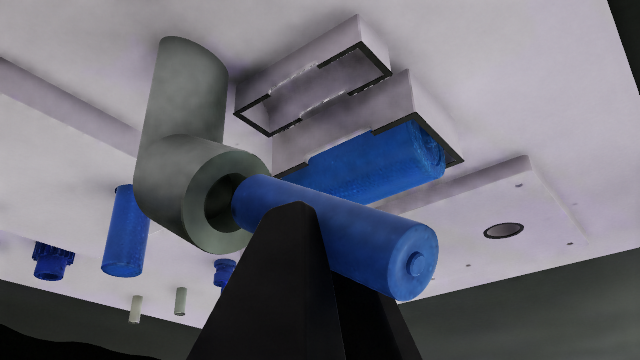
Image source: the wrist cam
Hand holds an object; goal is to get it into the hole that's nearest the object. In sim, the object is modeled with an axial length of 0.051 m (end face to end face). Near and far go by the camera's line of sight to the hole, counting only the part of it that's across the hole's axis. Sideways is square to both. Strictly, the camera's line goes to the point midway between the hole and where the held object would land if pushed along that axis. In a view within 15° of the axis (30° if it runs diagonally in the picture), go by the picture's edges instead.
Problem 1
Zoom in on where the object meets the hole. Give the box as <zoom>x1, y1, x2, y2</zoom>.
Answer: <zoom>130, 30, 460, 360</zoom>
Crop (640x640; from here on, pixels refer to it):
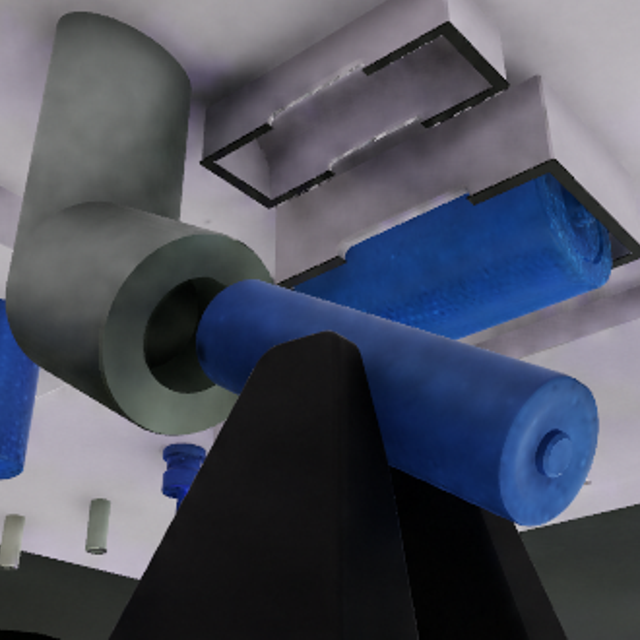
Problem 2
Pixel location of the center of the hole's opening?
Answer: (197, 335)
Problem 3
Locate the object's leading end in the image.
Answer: (242, 333)
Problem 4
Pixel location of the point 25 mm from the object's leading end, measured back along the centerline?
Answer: (370, 382)
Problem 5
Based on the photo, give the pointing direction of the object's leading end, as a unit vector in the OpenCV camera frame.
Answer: [-0.66, -0.18, 0.73]
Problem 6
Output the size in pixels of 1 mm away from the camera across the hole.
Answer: 6.2
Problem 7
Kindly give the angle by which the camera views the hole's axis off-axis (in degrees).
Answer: 36
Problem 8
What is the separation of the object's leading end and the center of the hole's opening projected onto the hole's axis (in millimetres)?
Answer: 6.1
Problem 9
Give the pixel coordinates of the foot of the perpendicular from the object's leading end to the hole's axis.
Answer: (223, 347)
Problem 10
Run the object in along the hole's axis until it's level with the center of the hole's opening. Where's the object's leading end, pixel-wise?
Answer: (215, 323)
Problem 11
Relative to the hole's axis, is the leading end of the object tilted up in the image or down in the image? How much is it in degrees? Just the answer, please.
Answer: 1° down
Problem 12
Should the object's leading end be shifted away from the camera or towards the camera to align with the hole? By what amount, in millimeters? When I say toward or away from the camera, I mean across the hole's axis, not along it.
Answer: 1.9 mm towards
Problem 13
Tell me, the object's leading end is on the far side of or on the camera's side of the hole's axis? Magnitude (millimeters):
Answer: 1.9 mm to the far side
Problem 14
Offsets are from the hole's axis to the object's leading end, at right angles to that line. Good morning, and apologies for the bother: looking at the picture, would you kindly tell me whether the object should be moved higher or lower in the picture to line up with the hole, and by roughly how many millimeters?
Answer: Lower, by 2.5 mm
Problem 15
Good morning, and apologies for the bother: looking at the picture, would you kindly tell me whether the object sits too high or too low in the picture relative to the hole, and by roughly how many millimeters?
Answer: Too high, by 2.5 mm
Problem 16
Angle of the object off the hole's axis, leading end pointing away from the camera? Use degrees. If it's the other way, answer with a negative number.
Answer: 1
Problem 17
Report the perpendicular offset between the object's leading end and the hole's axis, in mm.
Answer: 3.1
